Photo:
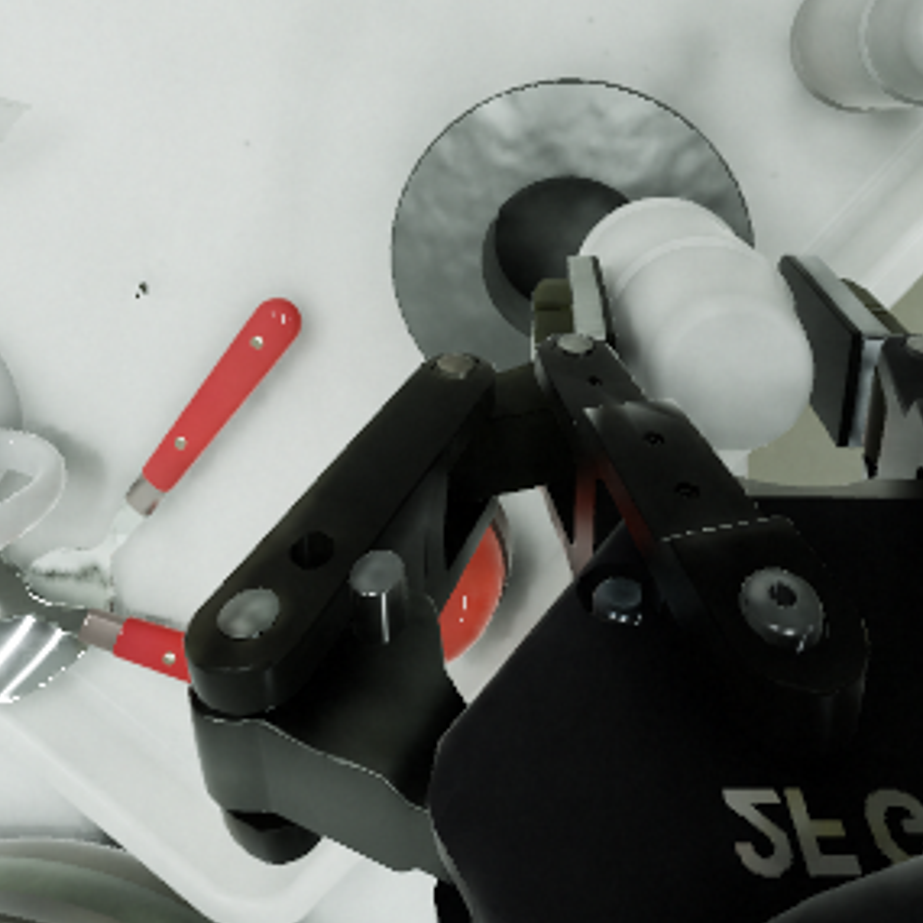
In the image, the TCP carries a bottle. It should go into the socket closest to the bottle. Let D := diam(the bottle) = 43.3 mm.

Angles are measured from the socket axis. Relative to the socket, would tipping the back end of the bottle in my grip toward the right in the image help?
No
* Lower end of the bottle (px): [659, 282]
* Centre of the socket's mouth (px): [567, 262]
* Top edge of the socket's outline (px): [569, 176]
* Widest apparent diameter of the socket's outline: 176 px
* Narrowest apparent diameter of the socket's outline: 169 px
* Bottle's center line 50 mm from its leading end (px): [707, 343]
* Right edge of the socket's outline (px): [657, 265]
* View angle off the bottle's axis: 16.3 degrees
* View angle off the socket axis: 13.7 degrees

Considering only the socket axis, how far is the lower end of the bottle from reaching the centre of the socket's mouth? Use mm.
Hard to tell from nearly end-on: roughly 1 to 24 mm. A side view would settle it.
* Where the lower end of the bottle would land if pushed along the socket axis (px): [655, 270]
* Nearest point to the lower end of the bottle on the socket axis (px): [567, 274]
